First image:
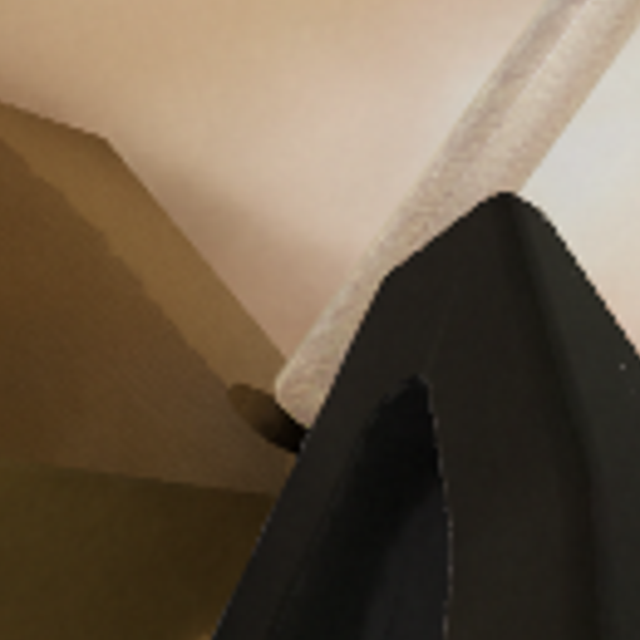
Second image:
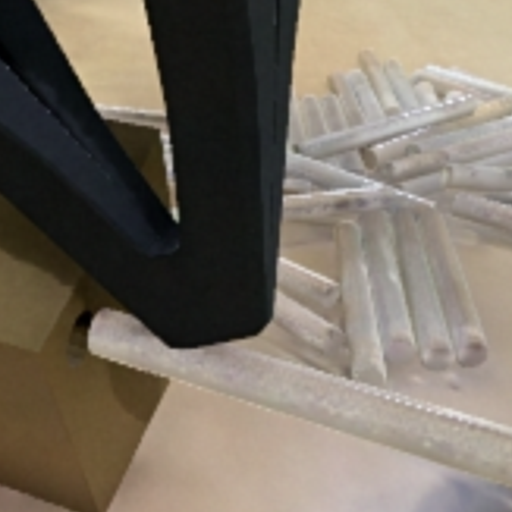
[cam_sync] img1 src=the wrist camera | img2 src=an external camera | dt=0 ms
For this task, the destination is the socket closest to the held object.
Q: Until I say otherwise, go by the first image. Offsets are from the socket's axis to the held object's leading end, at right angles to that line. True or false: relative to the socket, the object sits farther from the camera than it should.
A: False
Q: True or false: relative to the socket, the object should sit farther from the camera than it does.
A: True
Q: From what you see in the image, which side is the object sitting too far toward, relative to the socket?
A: The right
